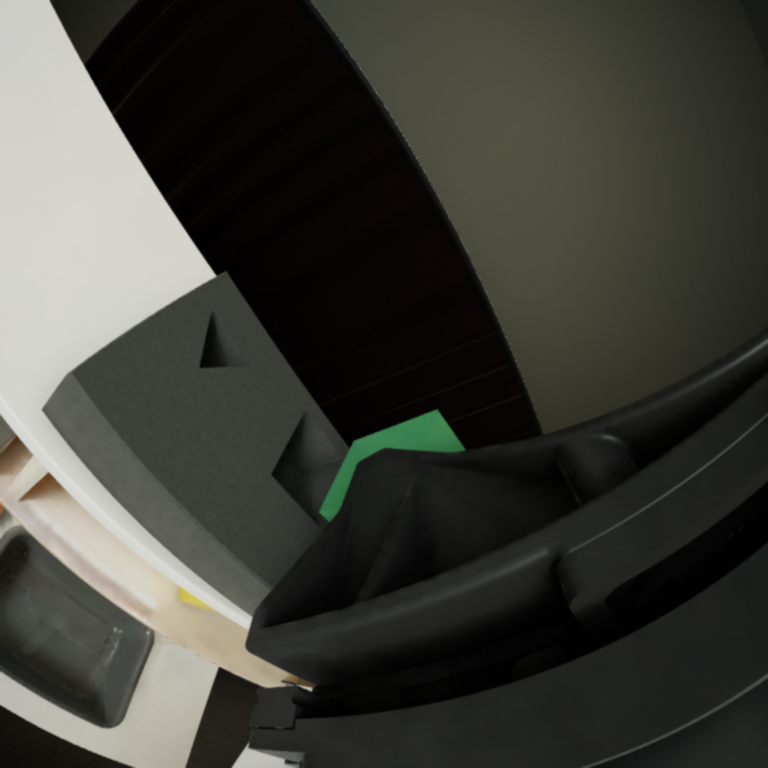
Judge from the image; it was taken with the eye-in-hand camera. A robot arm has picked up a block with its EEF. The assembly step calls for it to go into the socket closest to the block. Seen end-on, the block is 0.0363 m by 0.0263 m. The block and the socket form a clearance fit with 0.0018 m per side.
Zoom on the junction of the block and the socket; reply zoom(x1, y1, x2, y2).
zoom(130, 340, 470, 680)
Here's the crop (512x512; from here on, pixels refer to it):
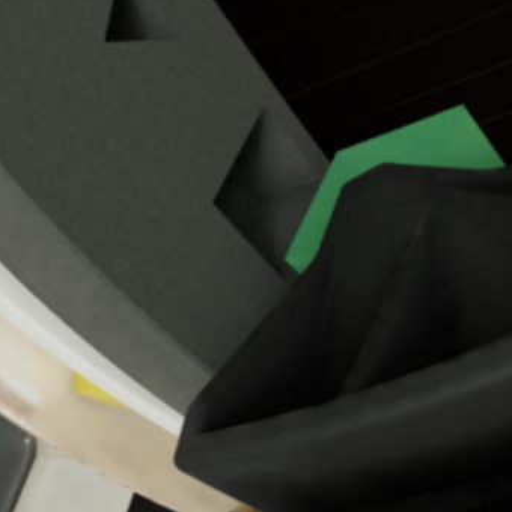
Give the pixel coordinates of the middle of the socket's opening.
[273, 189]
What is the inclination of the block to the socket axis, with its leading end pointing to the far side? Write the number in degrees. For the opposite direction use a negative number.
+10
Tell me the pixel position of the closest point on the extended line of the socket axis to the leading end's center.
[325, 172]
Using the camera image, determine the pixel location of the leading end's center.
[345, 235]
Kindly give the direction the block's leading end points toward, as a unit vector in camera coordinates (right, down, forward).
[-0.78, 0.36, 0.52]
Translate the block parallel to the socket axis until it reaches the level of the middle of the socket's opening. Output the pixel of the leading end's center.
[292, 248]
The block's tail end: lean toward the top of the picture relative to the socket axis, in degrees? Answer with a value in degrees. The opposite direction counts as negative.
0
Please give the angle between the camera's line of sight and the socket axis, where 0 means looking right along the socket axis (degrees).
54°
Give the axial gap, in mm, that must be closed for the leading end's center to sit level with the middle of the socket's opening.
17.0 mm
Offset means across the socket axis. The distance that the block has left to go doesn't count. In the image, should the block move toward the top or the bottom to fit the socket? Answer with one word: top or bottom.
top
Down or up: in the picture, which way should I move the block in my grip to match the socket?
up
